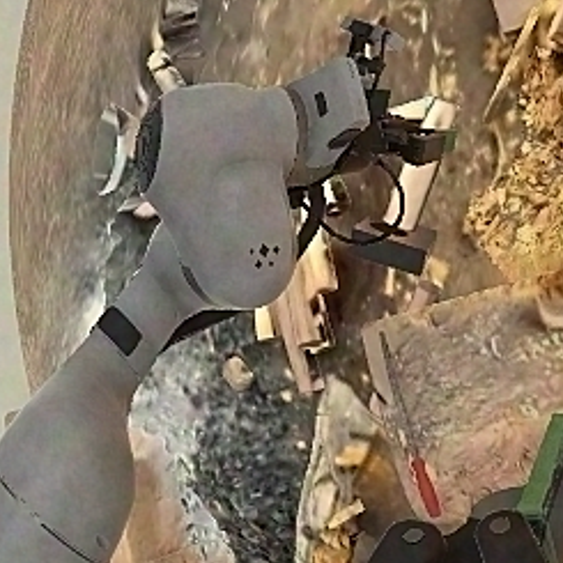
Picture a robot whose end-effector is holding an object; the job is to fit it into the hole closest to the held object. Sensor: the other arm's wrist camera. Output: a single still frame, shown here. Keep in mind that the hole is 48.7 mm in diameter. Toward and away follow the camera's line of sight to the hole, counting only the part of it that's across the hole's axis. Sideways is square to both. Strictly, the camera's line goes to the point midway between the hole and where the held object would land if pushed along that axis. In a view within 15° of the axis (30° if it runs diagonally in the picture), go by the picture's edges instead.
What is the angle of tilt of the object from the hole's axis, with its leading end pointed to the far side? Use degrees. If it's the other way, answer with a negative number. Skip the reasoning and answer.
-3

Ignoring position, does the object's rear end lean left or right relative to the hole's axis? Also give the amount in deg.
5° right
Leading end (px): [398, 225]
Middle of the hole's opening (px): [389, 229]
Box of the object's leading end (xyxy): [381, 218, 416, 232]
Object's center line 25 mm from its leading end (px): [406, 204]
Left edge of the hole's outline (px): [369, 223]
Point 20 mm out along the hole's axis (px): [393, 213]

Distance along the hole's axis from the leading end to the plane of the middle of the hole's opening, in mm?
Can't tell exactly from this far: about 0 to 49 mm. A closer look would help.
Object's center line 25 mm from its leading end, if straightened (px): [404, 204]
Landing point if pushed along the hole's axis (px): [396, 233]
